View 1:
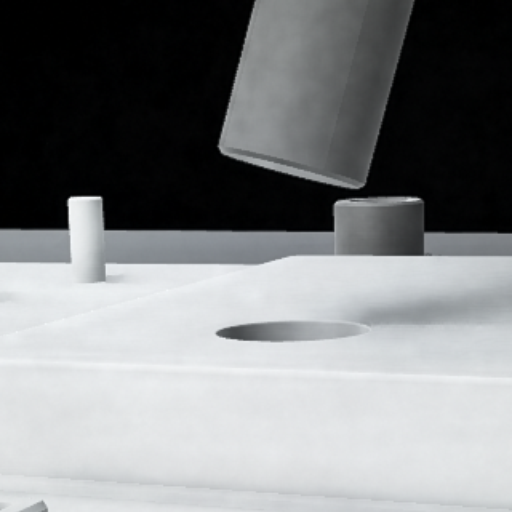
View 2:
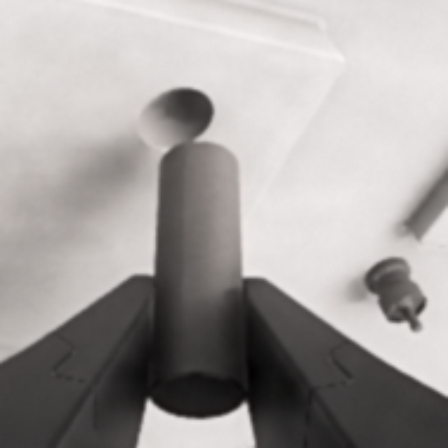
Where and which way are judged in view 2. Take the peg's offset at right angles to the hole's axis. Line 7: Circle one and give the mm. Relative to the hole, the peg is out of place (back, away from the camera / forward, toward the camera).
Forward, toward the camera, 2.3 mm
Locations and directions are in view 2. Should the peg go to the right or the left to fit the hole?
It should go to the left.
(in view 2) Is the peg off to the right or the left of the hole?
It's off to the right.
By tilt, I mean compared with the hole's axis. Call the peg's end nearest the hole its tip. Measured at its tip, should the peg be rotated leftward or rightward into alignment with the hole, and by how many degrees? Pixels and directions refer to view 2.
Leftward, 17°
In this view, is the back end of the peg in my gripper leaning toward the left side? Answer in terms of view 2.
Yes
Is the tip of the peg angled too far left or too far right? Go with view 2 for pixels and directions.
Too far right
